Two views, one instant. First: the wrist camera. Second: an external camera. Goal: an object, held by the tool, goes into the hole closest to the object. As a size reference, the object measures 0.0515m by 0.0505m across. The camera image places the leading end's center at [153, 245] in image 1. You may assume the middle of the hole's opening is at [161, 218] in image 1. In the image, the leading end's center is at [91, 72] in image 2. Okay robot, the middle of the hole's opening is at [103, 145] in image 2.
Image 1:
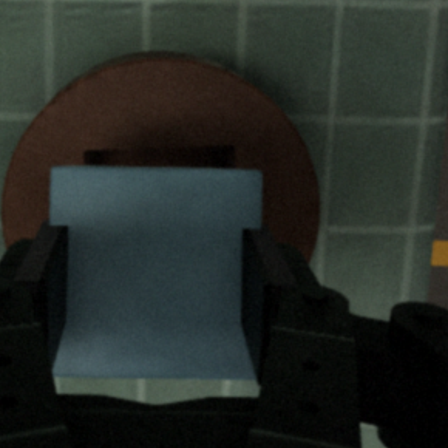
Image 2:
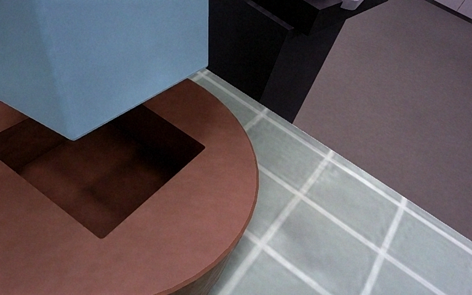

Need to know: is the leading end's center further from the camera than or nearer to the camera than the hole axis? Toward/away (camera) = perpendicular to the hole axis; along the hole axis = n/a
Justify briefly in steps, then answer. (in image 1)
Image 1: leading end at [153, 245], hole at [161, 218]
Image 2: leading end at [91, 72], hole at [103, 145]
Let g be the gap along the axis, d the offset away from image 1's camera, and s the offset to the right in image 1
s ≈ -3.6 mm
In image 1 it looks 8.3 mm out along the axis: 0.34 g + 0.94 d + 0.02 s = 8.3
In image 2 it looks 21.9 mm out along the axis: 0.69 g - 0.48 d + 0.55 s = 21.9
Solving: g = 32.6 mm, d = -2.9 mm
So: Nearer
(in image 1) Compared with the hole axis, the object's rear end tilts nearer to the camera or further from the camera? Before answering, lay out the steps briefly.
Leading end at [153, 245]
50 mm back along its center line: [154, 272]
If it were straight, that would be at [157, 323]
The difference has a component of 48.1 px nearer to the camera
At about 3.79 px/mm, that's 48.1 / 3.79 = 12.7 mm
Its rear end leans asin(12.7 / 50) = 15° that way, so its leading end points further from the camera
So: Nearer
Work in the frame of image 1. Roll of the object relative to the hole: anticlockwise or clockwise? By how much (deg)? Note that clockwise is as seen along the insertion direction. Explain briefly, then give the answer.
Across its leading end, its midline runs from [73, 243] to [232, 246]
Matched to the hole, that would run from [73, 248] to [232, 242]
So it's rolled about 3° clockwise
So: 3° clockwise
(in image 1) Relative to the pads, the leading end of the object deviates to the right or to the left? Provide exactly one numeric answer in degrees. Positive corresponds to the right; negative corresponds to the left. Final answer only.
0
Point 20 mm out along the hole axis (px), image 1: [163, 238]
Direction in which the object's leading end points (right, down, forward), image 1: [-0.01, 0.04, 1.00]
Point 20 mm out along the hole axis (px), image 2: [105, 103]
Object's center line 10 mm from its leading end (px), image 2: [84, 40]
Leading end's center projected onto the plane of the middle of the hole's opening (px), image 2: [90, 146]
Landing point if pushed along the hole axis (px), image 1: [151, 212]
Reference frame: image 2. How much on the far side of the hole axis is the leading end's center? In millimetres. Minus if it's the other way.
-0.6
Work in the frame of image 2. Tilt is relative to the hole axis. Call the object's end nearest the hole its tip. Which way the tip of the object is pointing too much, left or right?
It points too much to the right.
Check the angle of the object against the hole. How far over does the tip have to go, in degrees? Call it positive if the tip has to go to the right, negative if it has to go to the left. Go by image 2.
-10°
